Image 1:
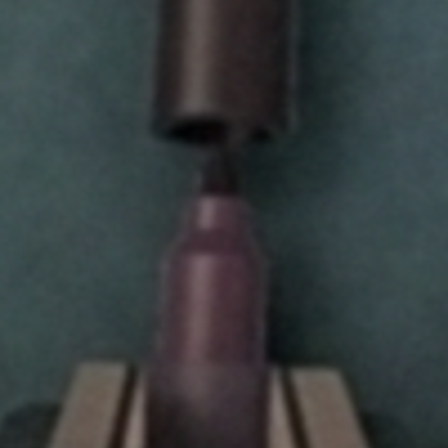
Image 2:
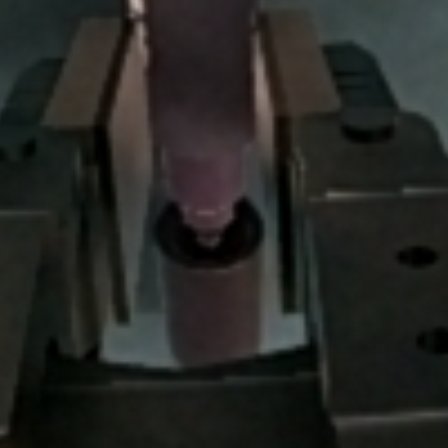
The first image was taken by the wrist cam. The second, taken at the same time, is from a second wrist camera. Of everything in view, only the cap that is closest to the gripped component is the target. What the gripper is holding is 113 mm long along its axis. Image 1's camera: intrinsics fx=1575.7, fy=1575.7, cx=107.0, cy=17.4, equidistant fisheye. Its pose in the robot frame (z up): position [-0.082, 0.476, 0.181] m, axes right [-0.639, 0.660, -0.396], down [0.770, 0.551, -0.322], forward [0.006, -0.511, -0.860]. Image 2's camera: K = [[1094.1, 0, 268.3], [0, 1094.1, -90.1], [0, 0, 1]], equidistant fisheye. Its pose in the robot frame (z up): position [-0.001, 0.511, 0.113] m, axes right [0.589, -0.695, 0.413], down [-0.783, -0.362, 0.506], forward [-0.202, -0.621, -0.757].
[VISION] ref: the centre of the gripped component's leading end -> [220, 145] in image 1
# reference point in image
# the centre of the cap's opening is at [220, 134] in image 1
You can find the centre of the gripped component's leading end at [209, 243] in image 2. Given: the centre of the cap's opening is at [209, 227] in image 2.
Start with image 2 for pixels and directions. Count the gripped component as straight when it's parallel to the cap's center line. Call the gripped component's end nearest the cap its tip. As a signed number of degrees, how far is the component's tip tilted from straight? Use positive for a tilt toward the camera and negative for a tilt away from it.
+3°
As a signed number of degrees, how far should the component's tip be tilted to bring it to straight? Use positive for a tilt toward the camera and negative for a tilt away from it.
-3°
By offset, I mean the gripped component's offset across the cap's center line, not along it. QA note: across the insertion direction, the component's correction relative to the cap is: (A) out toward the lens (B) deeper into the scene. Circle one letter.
B
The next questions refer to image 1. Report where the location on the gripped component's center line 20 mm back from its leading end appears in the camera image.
[212, 316]
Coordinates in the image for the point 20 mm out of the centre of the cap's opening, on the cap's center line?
[212, 299]
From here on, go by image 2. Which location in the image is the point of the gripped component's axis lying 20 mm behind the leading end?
[204, 148]
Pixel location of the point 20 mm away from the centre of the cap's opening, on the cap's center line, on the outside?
[204, 139]
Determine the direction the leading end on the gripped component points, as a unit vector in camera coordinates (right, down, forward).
[0.00, 0.86, 0.51]
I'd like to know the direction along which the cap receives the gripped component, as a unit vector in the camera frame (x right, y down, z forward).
[-0.01, 0.83, 0.55]
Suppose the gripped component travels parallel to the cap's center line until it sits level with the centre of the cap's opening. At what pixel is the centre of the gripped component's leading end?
[210, 254]
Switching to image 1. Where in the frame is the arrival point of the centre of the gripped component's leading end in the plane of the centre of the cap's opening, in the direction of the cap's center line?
[221, 122]
